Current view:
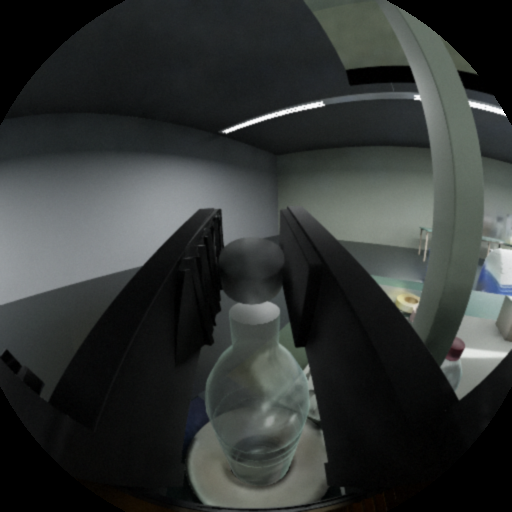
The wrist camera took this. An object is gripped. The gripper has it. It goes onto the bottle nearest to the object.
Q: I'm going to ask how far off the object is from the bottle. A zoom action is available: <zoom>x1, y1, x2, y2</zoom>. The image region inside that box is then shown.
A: <zoom>170, 230, 290, 350</zoom>
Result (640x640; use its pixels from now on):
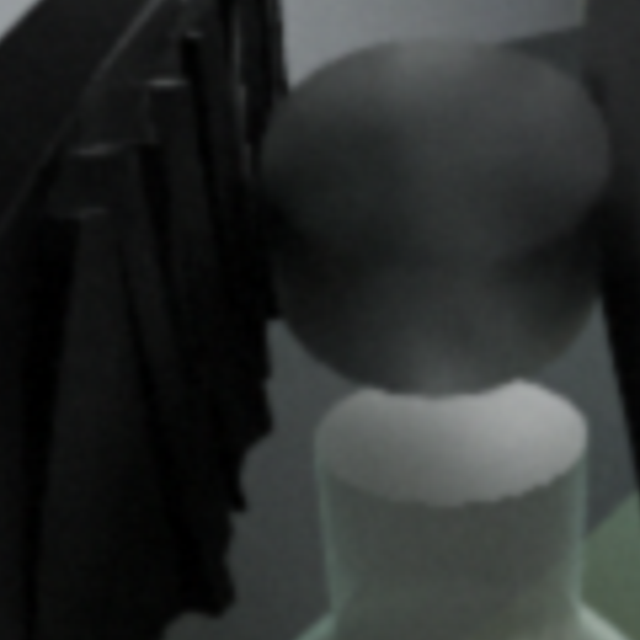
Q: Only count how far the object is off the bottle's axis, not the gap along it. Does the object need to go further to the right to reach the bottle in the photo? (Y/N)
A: Y
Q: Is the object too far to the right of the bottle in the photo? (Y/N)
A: N
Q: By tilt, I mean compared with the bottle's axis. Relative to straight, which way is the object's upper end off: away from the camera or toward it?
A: Its upper end is off toward the camera.
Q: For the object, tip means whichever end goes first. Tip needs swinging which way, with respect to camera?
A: Toward the camera.
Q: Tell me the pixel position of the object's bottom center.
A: (436, 274)
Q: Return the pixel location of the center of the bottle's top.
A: (450, 431)
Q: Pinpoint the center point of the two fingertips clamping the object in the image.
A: (433, 53)
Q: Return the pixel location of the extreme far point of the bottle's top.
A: (448, 372)
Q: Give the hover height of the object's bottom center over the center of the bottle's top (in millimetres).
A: 13.7
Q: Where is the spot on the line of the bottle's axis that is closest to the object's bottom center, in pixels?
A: (445, 275)
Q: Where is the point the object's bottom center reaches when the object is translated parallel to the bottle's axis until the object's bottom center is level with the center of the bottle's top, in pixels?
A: (442, 430)
